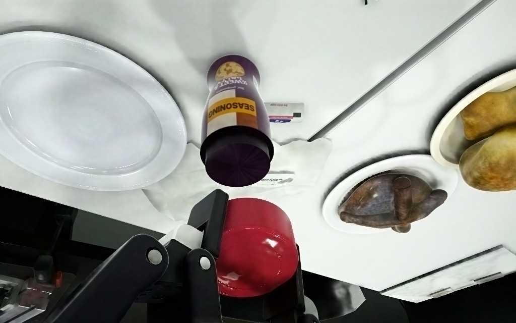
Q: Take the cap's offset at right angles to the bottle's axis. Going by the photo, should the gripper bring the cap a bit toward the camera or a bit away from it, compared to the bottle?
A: A bit away from the camera, 2 mm.
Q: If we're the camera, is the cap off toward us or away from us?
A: toward us
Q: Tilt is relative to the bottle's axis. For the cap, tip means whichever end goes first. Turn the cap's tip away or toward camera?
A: toward
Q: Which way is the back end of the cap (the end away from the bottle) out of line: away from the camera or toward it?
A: Toward it
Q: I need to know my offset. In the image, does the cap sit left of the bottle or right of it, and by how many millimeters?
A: Right of it, 2 mm
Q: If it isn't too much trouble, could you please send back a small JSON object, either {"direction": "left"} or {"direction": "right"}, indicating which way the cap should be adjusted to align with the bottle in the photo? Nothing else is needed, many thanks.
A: {"direction": "left"}
